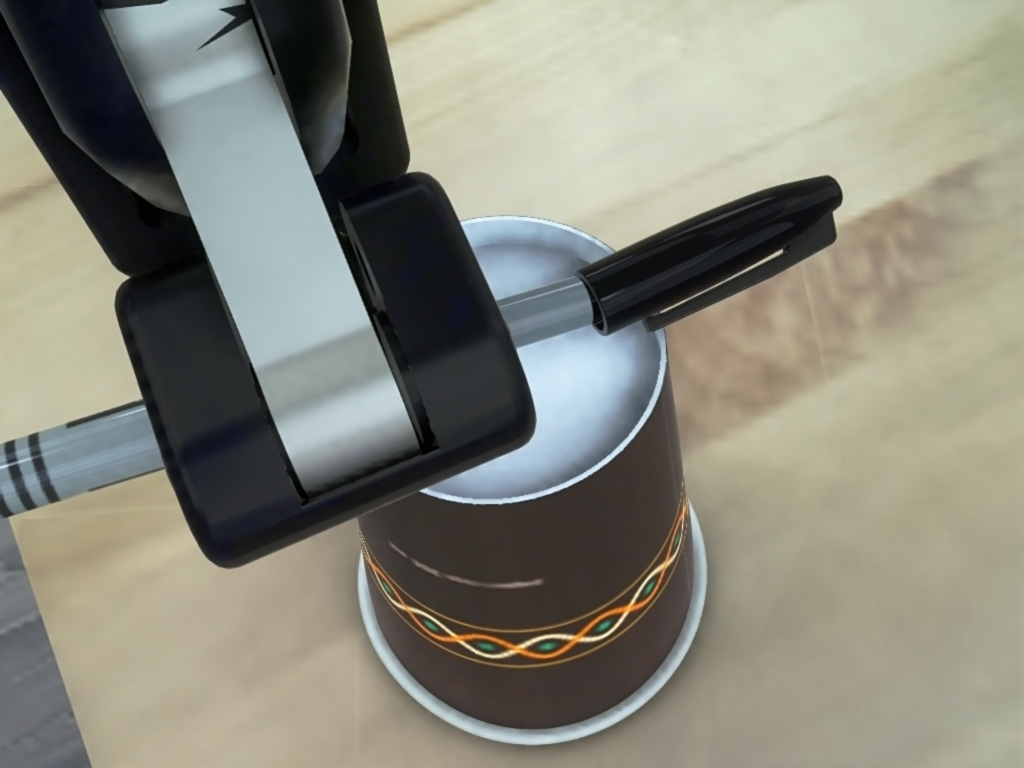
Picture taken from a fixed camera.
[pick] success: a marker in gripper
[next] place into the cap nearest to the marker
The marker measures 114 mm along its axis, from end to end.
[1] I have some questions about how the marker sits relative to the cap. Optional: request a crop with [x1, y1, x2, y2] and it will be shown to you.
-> [520, 220, 640, 340]
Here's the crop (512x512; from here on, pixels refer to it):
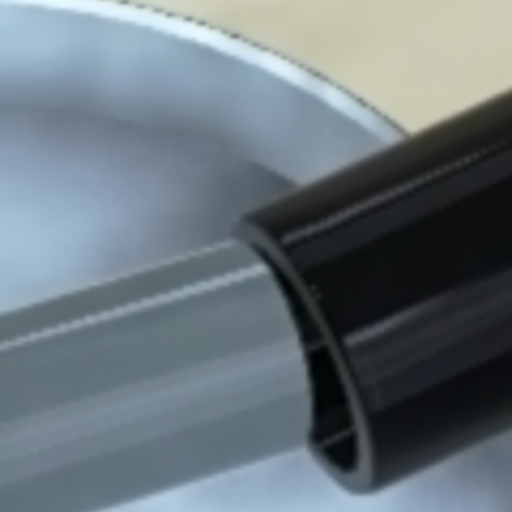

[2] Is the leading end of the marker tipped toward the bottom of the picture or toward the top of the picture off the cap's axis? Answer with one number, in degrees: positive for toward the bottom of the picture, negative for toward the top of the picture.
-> 7.4

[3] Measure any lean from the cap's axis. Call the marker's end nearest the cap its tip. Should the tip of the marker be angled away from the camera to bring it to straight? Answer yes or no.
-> no

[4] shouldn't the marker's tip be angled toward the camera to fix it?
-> yes

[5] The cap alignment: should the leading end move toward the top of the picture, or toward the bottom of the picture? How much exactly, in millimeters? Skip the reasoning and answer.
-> Down, 1.1 mm

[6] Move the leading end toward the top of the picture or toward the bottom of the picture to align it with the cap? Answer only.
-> Down

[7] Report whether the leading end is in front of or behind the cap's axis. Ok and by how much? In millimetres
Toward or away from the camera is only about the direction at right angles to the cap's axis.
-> In front, 3.0 mm

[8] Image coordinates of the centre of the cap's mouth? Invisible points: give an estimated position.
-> (298,359)

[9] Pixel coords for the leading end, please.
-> (264,346)

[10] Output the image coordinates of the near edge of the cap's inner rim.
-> (329,345)

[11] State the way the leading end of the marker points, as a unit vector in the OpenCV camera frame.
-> [0.92, -0.30, 0.24]

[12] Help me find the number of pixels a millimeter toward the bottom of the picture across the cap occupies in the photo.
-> 24.3

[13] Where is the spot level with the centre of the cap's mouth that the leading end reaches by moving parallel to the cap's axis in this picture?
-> (305,327)
